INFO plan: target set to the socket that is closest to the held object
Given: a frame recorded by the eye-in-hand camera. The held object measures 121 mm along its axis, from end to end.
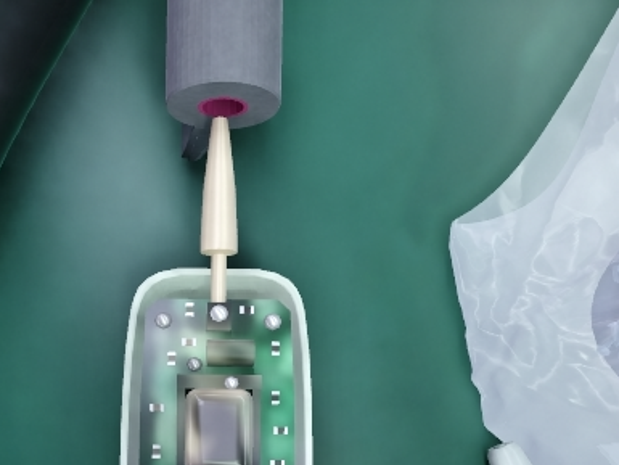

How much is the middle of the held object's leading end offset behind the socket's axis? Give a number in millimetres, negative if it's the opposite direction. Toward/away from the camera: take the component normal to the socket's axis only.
+2.3

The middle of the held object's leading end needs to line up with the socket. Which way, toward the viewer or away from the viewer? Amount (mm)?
toward, 2.3 mm
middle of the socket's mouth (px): [222, 107]
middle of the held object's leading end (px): [219, 119]

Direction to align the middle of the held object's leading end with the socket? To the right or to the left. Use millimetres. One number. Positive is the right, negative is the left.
+0.5

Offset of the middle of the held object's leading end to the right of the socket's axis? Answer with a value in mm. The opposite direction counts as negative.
-0.5
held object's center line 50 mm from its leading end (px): [217, 391]
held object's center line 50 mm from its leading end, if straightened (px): [215, 391]
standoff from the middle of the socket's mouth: 1.3 mm
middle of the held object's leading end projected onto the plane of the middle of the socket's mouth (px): [220, 112]
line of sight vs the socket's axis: 67°
